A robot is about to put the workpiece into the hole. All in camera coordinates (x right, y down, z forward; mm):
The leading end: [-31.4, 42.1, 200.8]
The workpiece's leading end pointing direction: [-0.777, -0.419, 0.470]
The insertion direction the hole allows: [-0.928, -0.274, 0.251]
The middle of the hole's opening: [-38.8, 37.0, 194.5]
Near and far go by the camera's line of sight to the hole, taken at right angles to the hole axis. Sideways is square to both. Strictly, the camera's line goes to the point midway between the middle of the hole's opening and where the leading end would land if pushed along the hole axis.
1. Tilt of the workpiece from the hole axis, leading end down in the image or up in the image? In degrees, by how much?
up, 13.6°
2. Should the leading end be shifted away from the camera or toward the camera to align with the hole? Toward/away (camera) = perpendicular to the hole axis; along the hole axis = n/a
toward
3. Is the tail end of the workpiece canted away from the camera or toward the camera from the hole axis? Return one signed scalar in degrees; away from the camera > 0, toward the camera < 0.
-11.0
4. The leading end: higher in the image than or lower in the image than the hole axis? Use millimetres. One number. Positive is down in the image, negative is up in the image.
1
